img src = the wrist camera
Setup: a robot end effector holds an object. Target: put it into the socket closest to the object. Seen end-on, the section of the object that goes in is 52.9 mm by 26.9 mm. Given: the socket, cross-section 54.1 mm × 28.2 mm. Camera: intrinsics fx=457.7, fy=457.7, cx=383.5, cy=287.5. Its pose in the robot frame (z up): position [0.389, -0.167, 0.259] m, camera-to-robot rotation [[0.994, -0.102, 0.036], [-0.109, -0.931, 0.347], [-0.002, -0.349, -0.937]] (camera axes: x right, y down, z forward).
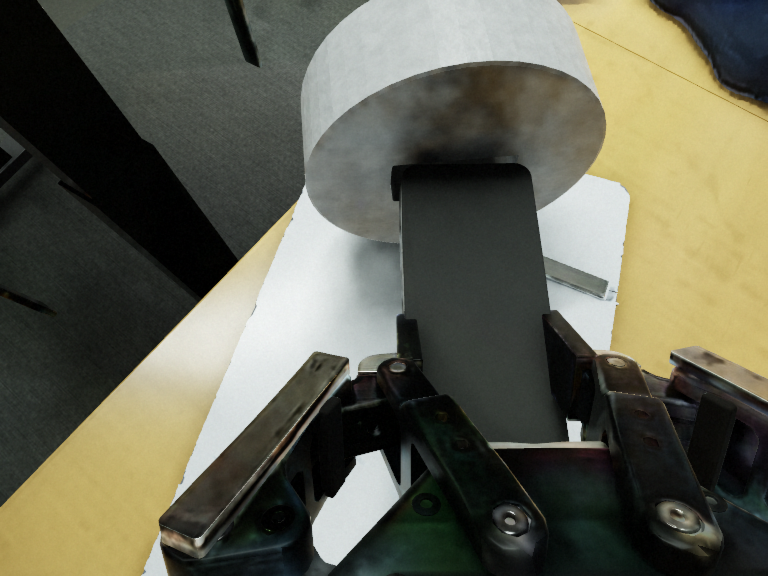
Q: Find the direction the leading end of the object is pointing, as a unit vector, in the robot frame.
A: [0.09, 1.00, 0.02]
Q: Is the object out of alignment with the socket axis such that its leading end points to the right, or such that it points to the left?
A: right
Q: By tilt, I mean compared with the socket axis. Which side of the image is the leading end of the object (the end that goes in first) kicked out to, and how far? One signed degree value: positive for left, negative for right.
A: -5°
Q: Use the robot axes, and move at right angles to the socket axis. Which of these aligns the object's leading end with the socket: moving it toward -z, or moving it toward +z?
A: -z
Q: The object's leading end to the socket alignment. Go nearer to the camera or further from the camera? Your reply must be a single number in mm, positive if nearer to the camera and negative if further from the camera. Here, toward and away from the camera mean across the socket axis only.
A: -5.5
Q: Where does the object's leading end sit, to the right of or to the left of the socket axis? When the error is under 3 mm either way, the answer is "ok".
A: right
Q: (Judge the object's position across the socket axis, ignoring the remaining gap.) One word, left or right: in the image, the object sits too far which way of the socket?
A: right
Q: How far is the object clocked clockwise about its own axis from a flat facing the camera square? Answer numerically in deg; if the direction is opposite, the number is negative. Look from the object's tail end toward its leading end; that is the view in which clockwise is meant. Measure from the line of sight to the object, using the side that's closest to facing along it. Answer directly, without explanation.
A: 11
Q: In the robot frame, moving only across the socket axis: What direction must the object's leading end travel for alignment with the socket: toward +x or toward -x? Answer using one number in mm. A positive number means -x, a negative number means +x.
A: 2.3
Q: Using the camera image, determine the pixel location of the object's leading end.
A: (460, 180)
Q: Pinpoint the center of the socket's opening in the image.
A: (451, 179)
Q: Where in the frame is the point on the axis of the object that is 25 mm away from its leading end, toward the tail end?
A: (464, 233)
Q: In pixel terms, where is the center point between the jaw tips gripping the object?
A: (473, 334)
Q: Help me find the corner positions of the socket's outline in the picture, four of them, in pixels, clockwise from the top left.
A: (391, 165), (520, 154), (503, 191), (389, 202)
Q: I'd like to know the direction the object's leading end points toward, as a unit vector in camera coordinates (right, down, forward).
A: [-0.01, -0.94, 0.33]
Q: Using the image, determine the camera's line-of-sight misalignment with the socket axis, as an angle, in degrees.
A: 58
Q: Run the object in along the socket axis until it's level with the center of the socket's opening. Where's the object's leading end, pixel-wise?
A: (458, 170)
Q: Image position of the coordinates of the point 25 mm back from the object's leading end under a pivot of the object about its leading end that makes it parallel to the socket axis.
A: (470, 232)
